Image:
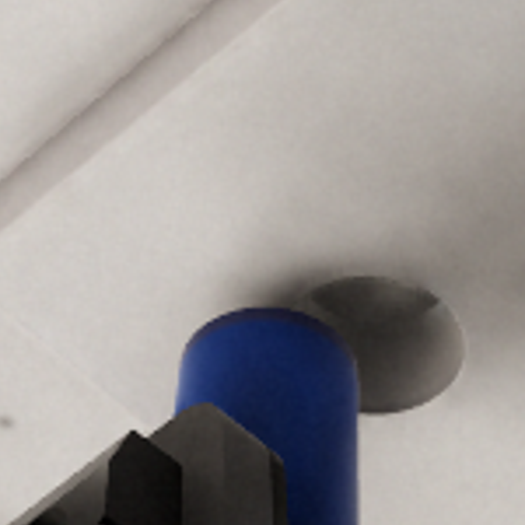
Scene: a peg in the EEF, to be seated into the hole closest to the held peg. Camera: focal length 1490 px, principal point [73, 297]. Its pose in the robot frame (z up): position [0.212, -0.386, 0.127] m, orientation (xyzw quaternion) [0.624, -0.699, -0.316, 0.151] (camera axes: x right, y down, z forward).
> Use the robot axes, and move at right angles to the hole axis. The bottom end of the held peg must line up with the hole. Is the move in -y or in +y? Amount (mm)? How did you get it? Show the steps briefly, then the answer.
Move right ≈ 9.1 mm, along [-0.14, -0.99, 0.00]
Move away from the camera ≈ -0.1 mm, along [-0.99, 0.14, 0.00]
y: 9.1 × -0.99 + -0.1 × 0.14 = -9.0 mm
Answer: 9.0 mm -y
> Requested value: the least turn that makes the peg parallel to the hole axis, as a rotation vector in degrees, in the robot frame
[-2, 2, 0]
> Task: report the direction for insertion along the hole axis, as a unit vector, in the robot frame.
[0.00, 0.00, -1.00]
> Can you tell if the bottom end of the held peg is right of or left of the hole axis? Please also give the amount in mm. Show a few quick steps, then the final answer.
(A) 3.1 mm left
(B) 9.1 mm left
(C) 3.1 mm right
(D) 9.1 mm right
Leading end at [268, 370], hole at [370, 348]
Gap along the axis ≈ 4.1 mm
Pushed straight in, it lands at [271, 340]
Its miss has a component of 99.1 px left
Scale that way ≈ 10.9 px/mm
Offset = 99.1 / 10.9 = 9.1 mm
Answer: B
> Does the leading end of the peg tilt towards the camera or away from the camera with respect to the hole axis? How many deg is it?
1 degree towards
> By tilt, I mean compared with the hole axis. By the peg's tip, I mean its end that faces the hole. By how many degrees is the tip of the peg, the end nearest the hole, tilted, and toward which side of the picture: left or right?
3° to the left
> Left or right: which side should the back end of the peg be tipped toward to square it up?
Left
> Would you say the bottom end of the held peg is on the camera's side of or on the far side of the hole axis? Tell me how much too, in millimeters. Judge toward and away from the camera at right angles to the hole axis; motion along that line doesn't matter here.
0.1 mm to the far side
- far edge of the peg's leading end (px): [264, 432]
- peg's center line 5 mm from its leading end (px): [265, 408]
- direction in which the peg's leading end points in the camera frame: [0.14, -0.65, 0.75]
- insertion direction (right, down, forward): [0.18, -0.63, 0.75]
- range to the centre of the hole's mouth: 14.1 cm
